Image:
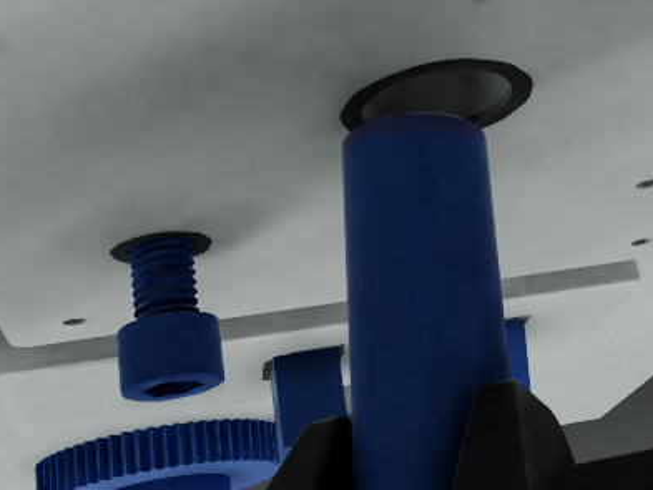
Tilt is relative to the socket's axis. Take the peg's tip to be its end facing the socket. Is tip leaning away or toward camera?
away

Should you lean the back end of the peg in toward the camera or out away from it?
away

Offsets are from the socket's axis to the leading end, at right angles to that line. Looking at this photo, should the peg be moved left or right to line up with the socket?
It should be moved right.

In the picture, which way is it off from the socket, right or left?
left

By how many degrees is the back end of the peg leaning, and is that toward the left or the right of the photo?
6.3°, toward the left.

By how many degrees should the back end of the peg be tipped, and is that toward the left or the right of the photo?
6.3°, toward the right.
